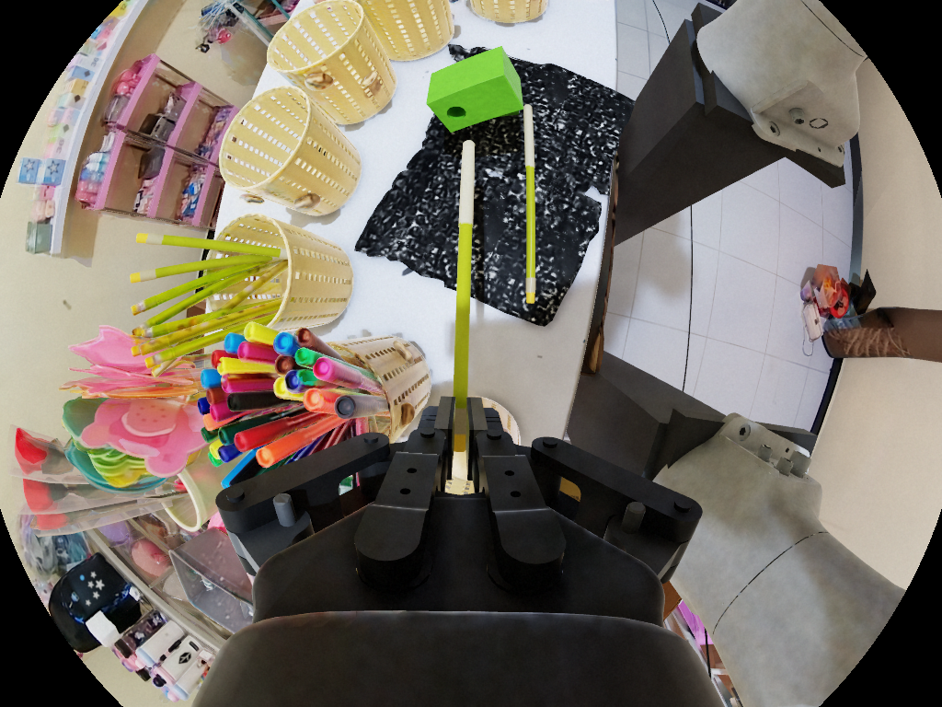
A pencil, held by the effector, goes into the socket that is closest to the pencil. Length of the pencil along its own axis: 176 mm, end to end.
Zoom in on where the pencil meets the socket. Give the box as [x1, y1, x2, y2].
[410, 90, 510, 190]
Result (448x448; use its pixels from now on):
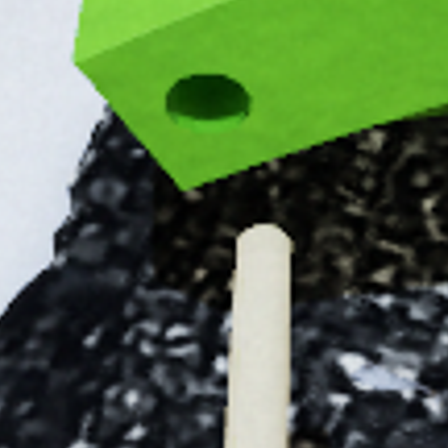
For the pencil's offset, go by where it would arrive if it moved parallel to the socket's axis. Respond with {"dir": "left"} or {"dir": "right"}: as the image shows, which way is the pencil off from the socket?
{"dir": "right"}
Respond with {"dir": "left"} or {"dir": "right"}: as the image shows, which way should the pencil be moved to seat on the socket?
{"dir": "left"}
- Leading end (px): (264, 237)
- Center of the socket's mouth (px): (207, 104)
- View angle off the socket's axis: 40.3°
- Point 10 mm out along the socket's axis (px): (204, 146)
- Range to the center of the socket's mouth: 24.5 cm
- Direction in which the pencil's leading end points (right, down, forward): [0.02, -0.98, 0.18]
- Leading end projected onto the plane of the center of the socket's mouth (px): (269, 105)
